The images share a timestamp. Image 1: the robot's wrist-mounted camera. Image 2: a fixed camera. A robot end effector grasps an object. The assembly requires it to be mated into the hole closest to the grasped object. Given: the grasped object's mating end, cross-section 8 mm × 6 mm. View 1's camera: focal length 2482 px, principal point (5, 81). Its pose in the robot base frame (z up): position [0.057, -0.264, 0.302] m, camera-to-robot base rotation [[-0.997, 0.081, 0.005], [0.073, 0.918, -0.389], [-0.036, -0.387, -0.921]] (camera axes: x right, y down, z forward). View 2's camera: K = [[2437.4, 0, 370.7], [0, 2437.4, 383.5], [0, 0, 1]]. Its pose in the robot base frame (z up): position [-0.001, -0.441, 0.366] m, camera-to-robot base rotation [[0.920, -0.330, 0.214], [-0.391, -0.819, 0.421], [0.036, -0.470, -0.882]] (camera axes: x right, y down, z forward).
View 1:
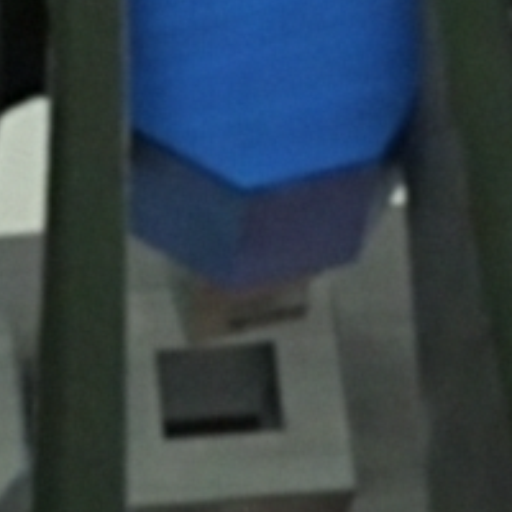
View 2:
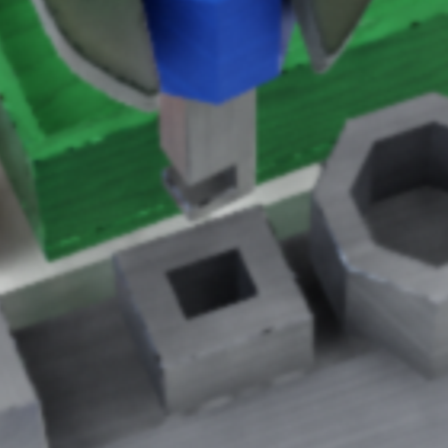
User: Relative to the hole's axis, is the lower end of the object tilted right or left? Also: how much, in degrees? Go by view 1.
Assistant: 1° right

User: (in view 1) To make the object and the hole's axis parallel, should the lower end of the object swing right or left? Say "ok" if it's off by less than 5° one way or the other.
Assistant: ok

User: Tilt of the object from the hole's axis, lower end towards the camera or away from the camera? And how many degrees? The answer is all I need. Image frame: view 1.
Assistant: 1° away

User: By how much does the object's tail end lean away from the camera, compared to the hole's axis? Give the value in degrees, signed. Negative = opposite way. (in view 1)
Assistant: -1

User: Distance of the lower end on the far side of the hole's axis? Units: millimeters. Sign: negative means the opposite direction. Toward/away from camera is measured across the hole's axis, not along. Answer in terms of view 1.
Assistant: 0.7

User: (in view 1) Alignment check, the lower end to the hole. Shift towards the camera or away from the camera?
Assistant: towards

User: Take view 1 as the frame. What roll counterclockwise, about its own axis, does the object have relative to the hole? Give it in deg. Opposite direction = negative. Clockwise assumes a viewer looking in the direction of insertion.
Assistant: 9

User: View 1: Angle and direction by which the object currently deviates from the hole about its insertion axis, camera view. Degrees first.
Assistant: 9° counterclockwise
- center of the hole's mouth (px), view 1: (219, 390)
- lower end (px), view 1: (235, 289)
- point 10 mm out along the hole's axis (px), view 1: (225, 349)
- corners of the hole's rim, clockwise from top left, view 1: (152, 349), (275, 339), (286, 431), (162, 441)
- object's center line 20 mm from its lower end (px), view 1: (247, 182)
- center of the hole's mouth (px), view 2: (212, 283)
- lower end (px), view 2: (208, 187)
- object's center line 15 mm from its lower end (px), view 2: (207, 103)
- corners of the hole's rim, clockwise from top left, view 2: (164, 271), (237, 246), (260, 295), (186, 320)
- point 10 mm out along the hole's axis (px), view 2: (210, 236)
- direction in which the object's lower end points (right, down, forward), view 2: [-0.05, 0.48, 0.87]
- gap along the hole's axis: 20.8 mm
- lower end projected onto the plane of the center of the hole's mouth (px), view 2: (213, 289)
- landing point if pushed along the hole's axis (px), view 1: (220, 380)

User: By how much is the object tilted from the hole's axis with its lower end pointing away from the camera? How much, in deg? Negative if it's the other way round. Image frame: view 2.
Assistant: -1

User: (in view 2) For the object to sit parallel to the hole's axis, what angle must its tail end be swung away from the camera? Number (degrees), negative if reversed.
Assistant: -1
